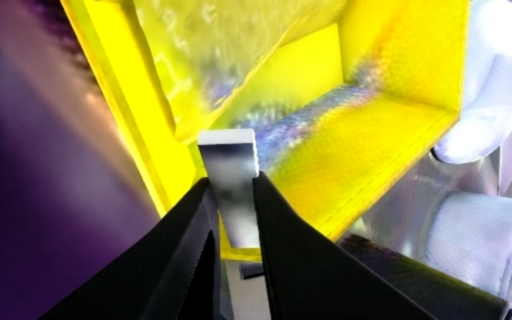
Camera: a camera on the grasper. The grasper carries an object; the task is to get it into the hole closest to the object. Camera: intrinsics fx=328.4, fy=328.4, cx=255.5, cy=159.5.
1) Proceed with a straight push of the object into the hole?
Not yet. Swing the object's rear end 2° to the right and 11° toward the bottom of the picture, pivoting on its leading end. Turn it 12° anticlockwise, as seen from its rear end. Shift the object 2 mm to the right and 4 mm toward the bottom of the picture. Then guide it straight in.
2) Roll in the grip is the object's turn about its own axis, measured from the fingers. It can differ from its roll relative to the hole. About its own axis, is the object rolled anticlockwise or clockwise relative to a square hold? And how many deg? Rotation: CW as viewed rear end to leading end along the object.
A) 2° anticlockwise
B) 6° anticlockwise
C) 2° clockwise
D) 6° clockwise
D
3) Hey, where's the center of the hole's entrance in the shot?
(256,268)
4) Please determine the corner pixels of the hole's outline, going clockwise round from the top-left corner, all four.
(238,264), (272,256), (276,272), (241,280)
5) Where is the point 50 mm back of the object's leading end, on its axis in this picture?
(229,150)
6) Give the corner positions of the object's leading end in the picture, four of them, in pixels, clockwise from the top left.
(231,236), (267,235), (267,247), (230,248)
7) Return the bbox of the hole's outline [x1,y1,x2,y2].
[238, 256, 276, 280]
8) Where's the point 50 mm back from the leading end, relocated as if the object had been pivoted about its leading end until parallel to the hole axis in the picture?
(235,185)
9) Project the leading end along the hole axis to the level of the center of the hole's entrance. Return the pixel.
(253,259)
